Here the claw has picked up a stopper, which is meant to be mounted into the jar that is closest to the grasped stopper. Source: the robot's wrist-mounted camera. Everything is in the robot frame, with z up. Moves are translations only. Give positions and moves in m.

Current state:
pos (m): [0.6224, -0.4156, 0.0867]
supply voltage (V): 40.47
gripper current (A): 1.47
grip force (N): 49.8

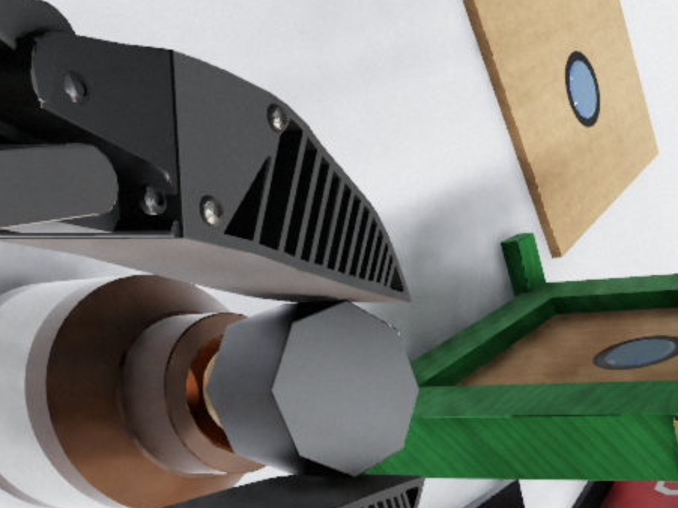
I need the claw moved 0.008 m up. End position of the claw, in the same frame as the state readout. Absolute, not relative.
[0.6224, -0.4156, 0.0947]

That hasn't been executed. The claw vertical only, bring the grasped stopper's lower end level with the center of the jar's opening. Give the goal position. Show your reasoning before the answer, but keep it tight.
Now at [0.6224, -0.4156, 0.0867]
Move by [0.0000, 0.0000, -0.0142]
x: 0.6224 + 0.0000 = 0.6224
y: -0.4156 + 0.0000 = -0.4156
z: 0.0867 - 0.0142 = 0.0725
Final answer: [0.6224, -0.4156, 0.0725]
